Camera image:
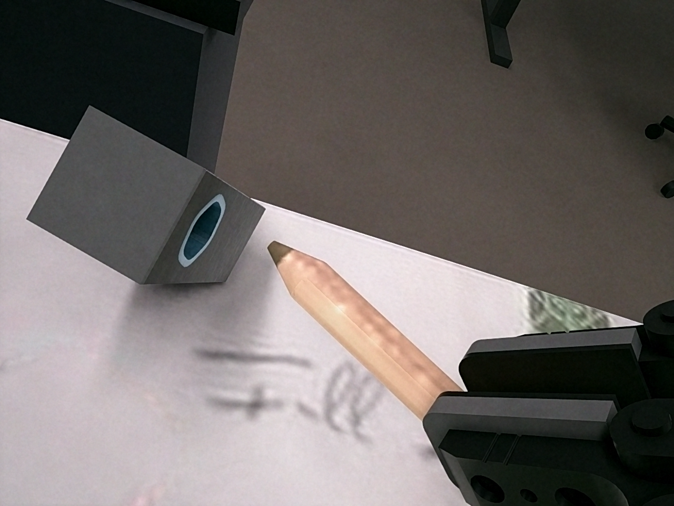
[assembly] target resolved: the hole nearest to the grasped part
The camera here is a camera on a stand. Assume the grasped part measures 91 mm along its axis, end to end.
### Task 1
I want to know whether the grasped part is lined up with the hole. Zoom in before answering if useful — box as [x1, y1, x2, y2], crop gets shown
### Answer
[130, 20, 500, 390]
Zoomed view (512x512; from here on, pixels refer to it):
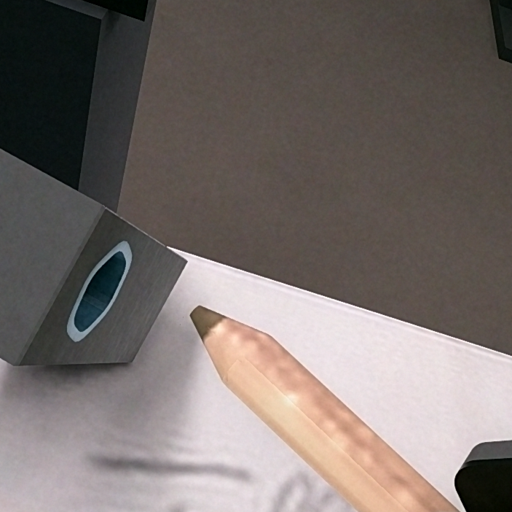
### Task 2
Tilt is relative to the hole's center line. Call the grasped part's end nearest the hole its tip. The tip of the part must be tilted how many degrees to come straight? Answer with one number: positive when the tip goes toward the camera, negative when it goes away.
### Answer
+3°
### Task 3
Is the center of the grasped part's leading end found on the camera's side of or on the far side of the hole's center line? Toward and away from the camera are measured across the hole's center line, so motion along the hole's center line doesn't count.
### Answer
Camera's side
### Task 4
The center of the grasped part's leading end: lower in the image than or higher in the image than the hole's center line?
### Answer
Higher
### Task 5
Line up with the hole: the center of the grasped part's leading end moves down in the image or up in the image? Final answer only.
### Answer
Down
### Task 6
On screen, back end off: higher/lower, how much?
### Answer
Lower, 14°
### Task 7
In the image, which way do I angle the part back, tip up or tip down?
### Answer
Tip down
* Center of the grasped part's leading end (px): (195, 310)
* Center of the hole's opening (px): (100, 291)
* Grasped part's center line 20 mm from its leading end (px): (278, 389)
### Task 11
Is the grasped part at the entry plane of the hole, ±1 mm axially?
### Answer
No
